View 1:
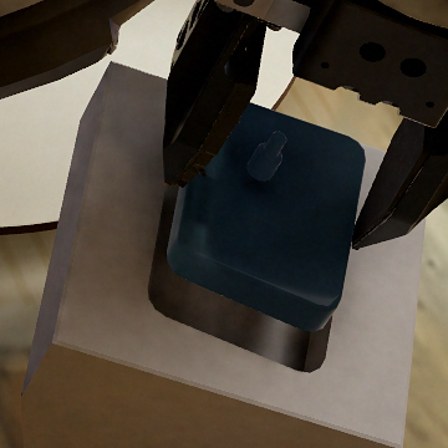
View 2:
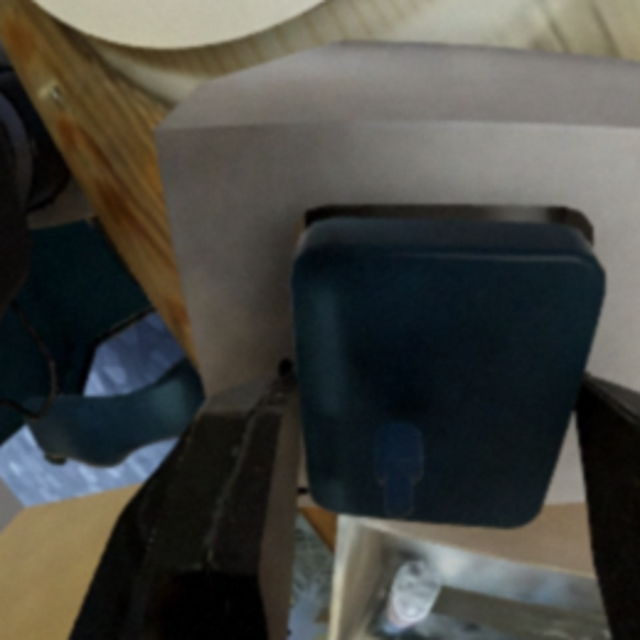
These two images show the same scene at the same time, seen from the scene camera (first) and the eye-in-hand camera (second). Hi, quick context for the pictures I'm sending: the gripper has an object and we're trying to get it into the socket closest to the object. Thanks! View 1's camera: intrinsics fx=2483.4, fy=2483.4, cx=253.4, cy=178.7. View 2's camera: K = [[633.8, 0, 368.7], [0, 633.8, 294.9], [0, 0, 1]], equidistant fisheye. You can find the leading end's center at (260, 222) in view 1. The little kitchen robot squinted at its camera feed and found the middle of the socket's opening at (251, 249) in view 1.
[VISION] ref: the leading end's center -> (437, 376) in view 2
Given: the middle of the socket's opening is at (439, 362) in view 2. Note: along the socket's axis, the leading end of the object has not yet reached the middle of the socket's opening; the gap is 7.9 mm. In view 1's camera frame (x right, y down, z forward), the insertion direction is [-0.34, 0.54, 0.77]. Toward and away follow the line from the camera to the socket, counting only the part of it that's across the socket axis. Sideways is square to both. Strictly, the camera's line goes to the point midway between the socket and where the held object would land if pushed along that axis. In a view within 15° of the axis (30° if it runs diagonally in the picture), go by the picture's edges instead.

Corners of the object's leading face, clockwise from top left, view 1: (193, 108), (354, 164), (330, 339), (159, 282)
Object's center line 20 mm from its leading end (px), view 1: (288, 177)
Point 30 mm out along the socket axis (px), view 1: (292, 187)
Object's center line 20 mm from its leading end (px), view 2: (444, 457)
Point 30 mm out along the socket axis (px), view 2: (450, 486)
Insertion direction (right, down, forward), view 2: [0.03, -0.55, 0.83]
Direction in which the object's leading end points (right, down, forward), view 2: [0.03, -0.51, 0.86]
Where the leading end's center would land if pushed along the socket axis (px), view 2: (435, 348)
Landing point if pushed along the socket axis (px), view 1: (250, 238)
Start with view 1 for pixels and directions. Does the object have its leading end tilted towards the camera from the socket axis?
Yes
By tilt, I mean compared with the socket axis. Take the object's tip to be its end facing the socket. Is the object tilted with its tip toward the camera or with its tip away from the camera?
It's tilted 2.6° with its tip toward the camera.
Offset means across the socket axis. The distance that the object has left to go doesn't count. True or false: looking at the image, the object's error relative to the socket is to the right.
False
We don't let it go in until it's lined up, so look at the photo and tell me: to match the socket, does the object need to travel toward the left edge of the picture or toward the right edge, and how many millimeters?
Toward the right edge, 2 mm
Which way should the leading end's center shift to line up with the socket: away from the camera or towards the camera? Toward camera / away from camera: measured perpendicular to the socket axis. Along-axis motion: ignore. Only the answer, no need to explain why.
Towards
